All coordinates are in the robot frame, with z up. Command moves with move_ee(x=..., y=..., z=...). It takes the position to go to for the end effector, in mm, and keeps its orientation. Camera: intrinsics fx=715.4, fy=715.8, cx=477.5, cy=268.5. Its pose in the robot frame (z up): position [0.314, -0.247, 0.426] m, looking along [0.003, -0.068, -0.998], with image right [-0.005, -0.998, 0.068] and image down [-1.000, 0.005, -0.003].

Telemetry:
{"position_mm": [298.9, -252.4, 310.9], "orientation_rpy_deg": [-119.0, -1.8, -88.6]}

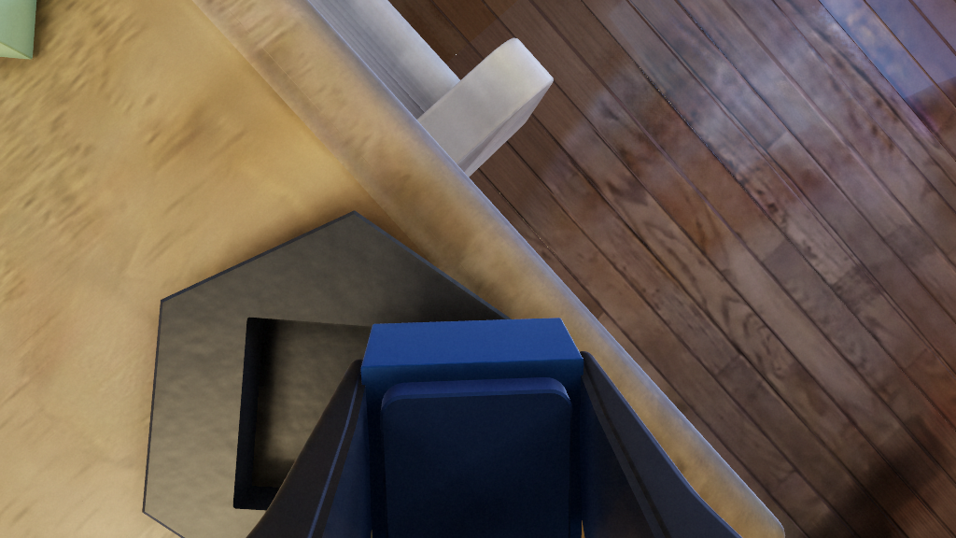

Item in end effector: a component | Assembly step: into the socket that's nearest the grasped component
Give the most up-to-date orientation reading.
[-119.0, -1.8, -88.6]
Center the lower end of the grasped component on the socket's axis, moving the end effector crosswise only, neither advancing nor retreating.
move_ee(x=294.6, y=-227.6, z=310.9)
